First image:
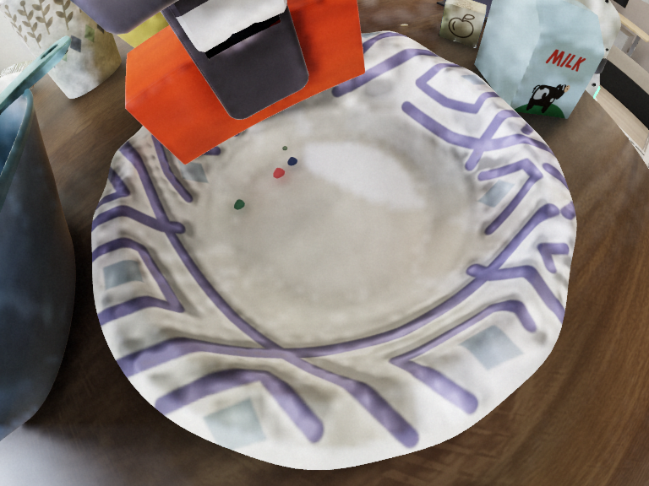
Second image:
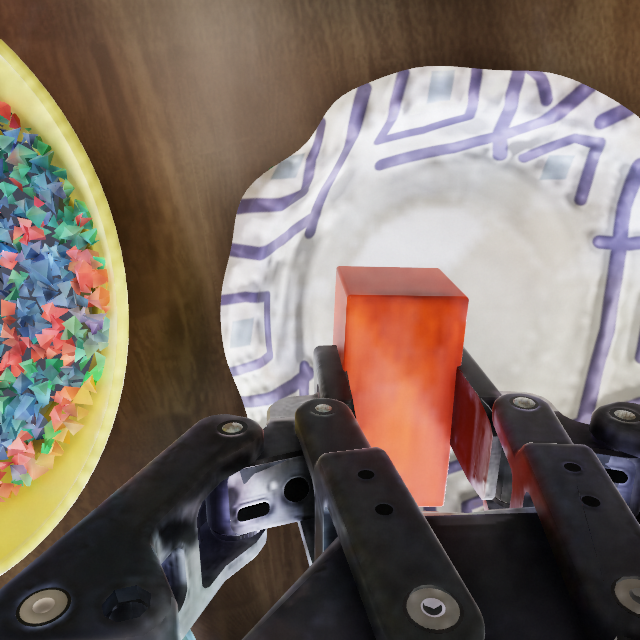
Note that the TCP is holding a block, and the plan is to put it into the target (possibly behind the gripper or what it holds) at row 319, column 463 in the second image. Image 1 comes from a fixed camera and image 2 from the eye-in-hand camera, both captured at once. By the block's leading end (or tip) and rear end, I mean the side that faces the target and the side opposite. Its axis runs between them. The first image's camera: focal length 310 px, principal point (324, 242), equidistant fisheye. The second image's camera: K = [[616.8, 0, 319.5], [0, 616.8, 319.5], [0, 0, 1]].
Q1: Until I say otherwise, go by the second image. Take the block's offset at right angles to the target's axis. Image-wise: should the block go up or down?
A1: Up
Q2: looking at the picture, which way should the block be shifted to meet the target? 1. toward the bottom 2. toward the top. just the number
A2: 2
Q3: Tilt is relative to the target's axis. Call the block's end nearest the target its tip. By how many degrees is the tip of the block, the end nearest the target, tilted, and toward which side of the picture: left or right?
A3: 5.1° to the left
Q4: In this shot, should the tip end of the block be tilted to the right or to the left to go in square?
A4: It should be tilted to the right.
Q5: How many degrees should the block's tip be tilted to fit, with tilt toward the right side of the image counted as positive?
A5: 5.1°
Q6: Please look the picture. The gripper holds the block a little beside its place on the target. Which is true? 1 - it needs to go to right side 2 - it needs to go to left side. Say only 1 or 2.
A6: 1
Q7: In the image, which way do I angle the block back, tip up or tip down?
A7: Tip down
